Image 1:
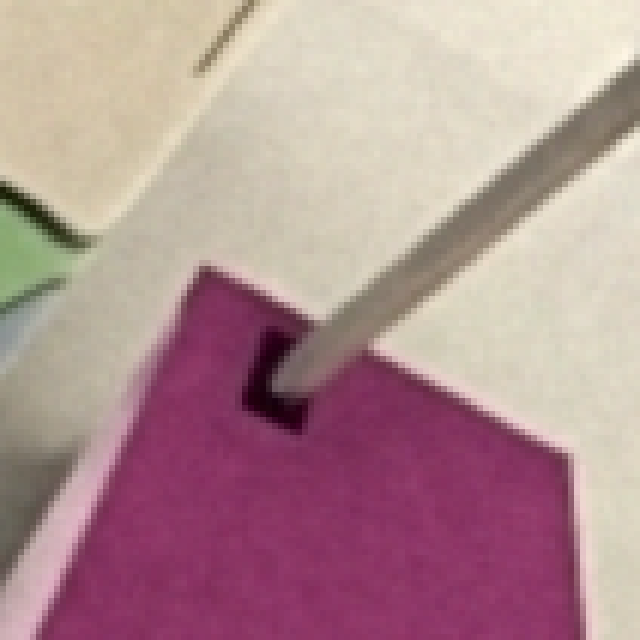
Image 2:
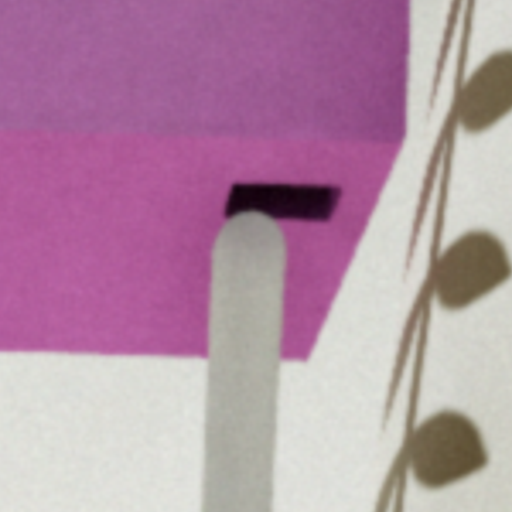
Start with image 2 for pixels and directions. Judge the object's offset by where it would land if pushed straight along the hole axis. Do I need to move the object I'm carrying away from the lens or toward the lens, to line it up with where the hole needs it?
I need to move it away from the lens.

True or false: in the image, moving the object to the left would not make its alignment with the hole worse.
False

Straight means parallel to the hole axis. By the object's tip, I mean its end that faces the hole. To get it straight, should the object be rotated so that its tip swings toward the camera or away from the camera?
Away from the camera
